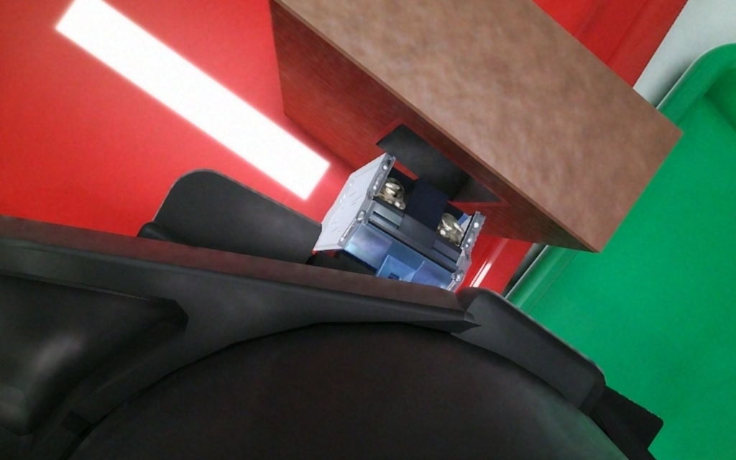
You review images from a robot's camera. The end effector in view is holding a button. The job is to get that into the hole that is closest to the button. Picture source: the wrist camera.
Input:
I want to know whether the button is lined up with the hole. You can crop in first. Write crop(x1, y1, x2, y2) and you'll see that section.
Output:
crop(240, 0, 530, 290)
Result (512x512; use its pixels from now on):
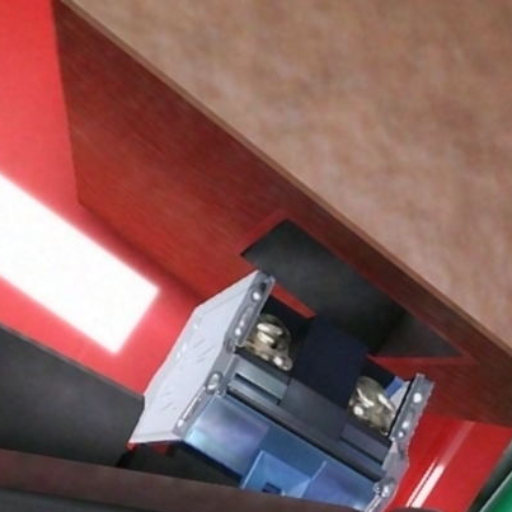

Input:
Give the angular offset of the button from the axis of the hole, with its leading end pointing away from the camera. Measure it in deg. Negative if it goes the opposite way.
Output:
9

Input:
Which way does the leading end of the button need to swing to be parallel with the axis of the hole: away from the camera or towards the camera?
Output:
towards
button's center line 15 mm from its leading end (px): [258, 432]

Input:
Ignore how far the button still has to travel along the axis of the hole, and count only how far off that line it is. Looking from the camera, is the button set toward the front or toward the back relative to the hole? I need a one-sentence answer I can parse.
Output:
It is set toward the front.

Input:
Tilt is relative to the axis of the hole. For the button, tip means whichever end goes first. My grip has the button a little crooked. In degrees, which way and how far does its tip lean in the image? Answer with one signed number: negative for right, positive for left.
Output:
8°

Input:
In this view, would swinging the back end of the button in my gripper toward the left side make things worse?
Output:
No

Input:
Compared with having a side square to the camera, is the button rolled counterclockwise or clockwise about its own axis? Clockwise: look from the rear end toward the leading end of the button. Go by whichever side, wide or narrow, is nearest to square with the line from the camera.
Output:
clockwise
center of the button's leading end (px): [305, 341]
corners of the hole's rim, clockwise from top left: [237, 254], [287, 216], [467, 357], [373, 358]
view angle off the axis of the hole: 78°
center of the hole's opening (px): [337, 299]

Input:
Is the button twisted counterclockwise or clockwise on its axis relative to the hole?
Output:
clockwise
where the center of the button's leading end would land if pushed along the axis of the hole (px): [340, 293]
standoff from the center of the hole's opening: 8.6 mm
